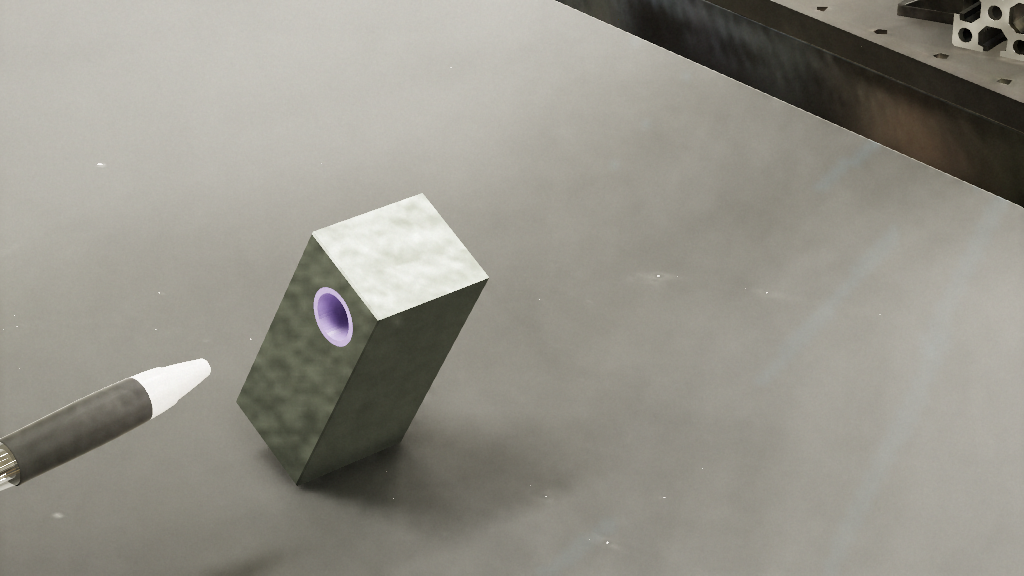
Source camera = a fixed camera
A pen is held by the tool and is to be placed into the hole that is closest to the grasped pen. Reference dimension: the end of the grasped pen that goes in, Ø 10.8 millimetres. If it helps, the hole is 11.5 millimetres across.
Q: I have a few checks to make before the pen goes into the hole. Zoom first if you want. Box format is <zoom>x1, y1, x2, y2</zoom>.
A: <zoom>0, 90, 440, 530</zoom>
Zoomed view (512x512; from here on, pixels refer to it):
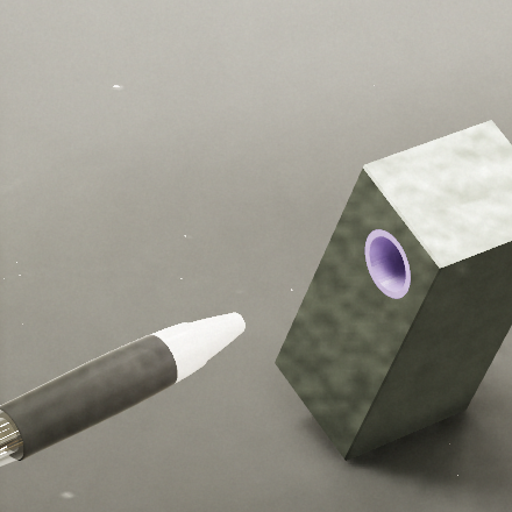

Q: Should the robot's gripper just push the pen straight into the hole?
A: No. Swing the pen's tail end 5° toward the top of the picture, pivoting on its leading end. Shift the pen 5.0 mm nearer to the camera. Then push it straight in.
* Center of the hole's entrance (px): [387, 264]
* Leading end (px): [239, 321]
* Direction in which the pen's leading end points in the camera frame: [0.73, -0.37, 0.58]
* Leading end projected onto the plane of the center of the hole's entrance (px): [375, 270]
